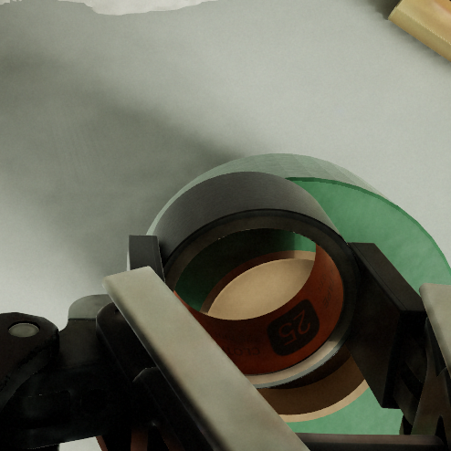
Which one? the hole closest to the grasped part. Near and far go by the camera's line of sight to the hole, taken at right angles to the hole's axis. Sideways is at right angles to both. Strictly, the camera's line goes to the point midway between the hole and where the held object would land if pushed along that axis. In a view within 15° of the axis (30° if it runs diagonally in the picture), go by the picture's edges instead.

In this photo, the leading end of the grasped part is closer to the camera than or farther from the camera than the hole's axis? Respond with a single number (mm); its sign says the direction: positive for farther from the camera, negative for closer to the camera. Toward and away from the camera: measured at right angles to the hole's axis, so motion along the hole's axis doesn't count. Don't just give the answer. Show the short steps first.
Leading end at (240, 256), hole at (290, 339)
Gap along the axis ≈ 8.9 mm
Pushed straight in, it lands at (237, 246)
Its miss has a component of 104.9 px closer to the camera
Scale that way ≈ 3.47 px/mm
Offset = 104.9 / 3.47 = 30.2 mm
=> -30.2
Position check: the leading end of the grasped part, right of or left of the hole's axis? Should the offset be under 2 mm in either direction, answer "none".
Left
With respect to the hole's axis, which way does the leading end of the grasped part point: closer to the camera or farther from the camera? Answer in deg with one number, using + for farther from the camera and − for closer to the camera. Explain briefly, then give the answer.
If it were straight, the grasped part would be seen about 18° from end-on
It's seen about 27° from end-on
Its tail end leans 27 - 18 = 9° farther from the camera, so its leading end points closer to the camera
=> -9
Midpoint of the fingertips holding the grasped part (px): (244, 270)
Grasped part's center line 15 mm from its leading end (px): (250, 284)
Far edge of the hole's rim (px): (315, 413)
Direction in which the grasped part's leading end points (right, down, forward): [0.02, -0.42, 0.91]
